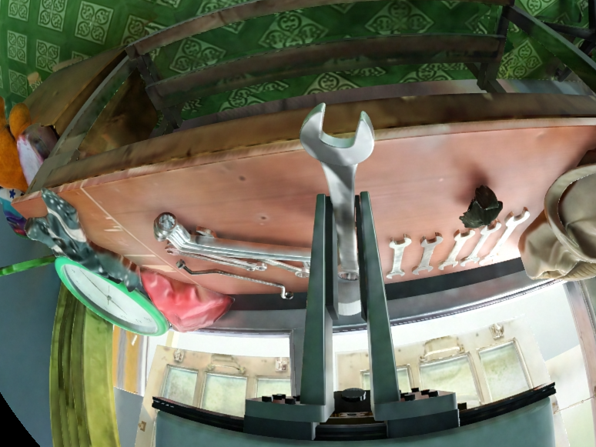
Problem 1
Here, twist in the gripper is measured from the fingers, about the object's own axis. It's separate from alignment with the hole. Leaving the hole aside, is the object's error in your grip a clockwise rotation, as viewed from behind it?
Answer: Yes
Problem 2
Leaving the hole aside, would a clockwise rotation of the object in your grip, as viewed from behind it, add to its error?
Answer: Yes
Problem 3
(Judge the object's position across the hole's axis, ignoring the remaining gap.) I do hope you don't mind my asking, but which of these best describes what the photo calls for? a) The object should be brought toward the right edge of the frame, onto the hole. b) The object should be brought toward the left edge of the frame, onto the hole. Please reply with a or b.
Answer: b
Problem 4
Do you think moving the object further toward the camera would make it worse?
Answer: Yes
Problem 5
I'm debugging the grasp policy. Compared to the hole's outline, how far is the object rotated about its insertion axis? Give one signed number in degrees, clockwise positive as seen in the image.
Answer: 12°
